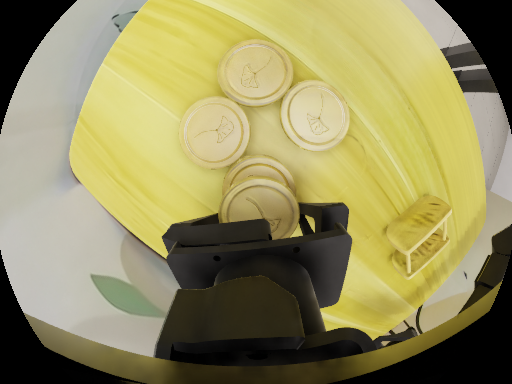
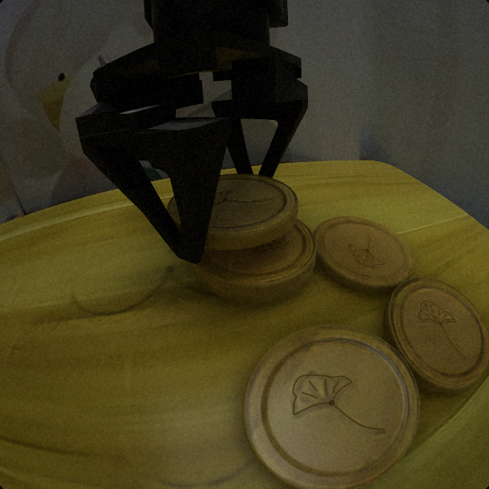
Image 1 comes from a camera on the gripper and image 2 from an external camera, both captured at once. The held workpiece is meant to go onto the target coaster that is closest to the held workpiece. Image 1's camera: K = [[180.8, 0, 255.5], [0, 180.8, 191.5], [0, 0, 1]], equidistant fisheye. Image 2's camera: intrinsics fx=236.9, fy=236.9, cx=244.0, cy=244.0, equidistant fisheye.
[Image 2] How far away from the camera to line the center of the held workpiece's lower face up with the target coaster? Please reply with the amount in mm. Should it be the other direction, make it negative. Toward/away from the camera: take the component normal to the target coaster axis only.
-9.4

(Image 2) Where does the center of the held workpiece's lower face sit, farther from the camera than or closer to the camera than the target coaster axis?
Farther

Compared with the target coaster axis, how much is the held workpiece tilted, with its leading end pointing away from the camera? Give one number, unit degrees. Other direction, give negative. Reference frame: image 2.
0

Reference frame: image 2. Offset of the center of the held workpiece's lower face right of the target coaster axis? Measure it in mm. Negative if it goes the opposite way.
-12.2

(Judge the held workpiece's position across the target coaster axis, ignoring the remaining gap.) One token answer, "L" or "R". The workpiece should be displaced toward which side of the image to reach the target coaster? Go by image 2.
R

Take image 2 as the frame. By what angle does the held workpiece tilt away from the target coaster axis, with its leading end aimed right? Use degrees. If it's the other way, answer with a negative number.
1
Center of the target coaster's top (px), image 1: (259, 194)
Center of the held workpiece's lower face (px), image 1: (259, 213)
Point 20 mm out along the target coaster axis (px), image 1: (259, 201)
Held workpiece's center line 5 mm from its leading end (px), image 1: (259, 215)
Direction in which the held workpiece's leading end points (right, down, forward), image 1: [0.00, -0.34, 0.94]
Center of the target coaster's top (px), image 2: (253, 237)
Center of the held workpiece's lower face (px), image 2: (232, 209)
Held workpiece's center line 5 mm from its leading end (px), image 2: (232, 202)
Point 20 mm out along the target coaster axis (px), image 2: (253, 209)
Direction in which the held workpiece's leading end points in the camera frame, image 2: [0.04, 0.78, 0.62]
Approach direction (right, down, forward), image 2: [0.02, 0.79, 0.62]
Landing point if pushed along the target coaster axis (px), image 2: (234, 229)
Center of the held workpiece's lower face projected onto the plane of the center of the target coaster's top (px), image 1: (259, 207)
